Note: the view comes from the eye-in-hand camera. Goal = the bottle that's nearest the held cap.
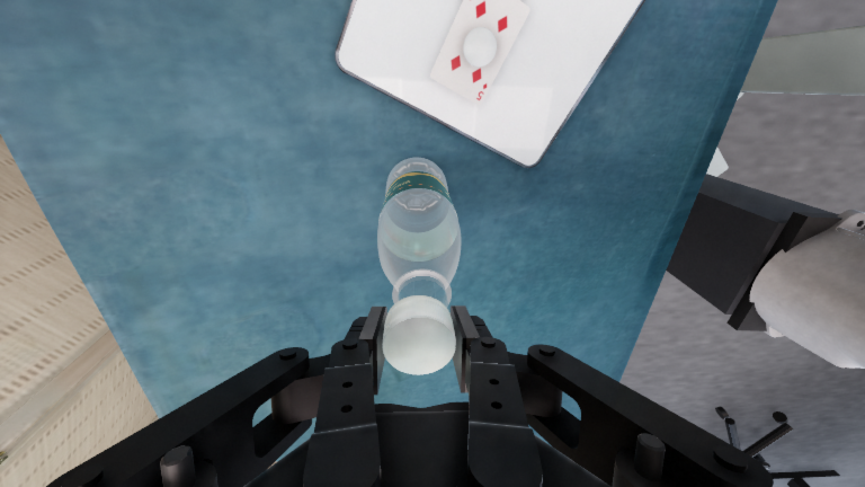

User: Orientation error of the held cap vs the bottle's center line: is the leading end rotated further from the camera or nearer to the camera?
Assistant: further
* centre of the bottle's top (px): (423, 316)
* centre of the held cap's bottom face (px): (418, 322)
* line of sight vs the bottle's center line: 39°
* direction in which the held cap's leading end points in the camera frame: [-0.06, -0.40, 0.91]
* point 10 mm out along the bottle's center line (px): (423, 331)
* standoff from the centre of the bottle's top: 4.5 mm
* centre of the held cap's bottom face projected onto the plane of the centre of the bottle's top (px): (418, 316)
